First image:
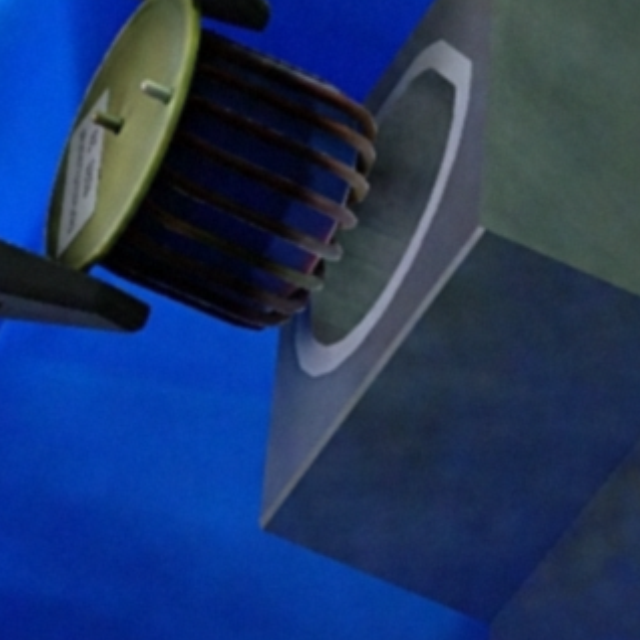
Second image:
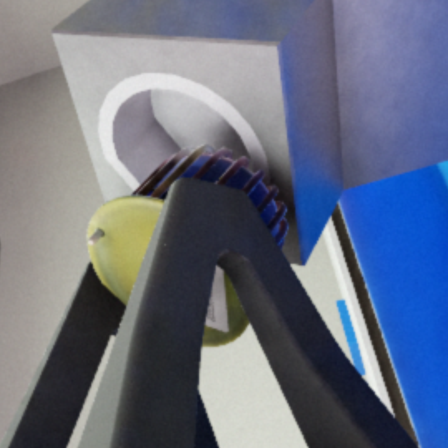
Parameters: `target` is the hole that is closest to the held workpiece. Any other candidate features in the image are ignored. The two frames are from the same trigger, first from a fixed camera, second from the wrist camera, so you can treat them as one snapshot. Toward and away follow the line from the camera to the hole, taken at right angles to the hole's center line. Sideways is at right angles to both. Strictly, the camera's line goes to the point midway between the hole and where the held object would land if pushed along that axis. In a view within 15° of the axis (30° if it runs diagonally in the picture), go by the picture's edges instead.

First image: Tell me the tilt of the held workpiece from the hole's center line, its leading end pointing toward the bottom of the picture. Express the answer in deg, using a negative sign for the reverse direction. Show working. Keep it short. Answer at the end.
Leading end at (322, 216)
20 mm back along its center line: (167, 149)
If it were straight, that would be at (165, 148)
The difference has a component of 0.6 px toward the bottom of the picture
At about 8.87 px/mm, that's 0.6 / 8.87 = 0.1 mm
Its rear end leans asin(0.1 / 20) = 0° that way
Final answer: 0

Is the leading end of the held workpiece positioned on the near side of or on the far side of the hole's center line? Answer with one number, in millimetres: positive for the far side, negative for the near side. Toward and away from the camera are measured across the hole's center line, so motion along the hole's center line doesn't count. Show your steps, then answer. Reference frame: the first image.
The first image: leading end at (322, 216), hole at (381, 202)
The second image: leading end at (228, 199), hole at (180, 158)
Let g be the gap along the axis, d the offset away from the first image's camera, and s the offset downward in the first image
s ≈ 4.1 mm
In the first image it looks 5.5 mm out along the axis: 0.96 g + 0.27 d = 5.5
In the second image it looks 13.3 mm across the axis (right is positive): 0.98 d + 0.17 s = 13.3
Solving: g = 2.1 mm, d = 12.9 mm
Final answer: 12.9

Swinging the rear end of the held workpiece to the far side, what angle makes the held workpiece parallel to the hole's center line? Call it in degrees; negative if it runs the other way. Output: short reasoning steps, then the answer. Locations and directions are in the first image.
If it were straight, the held workpiece would be seen about 75° from end-on
It's seen about 71° from end-on
Its rear end leans 75 - 71 = 4° to the near side, so its leading end points to the far side
Final answer: 4

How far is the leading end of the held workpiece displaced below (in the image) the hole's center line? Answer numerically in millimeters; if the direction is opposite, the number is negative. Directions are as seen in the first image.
4.1
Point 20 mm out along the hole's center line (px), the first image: (221, 132)
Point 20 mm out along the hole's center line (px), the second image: (134, 215)
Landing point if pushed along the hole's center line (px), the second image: (232, 193)
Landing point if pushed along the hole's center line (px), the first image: (339, 223)
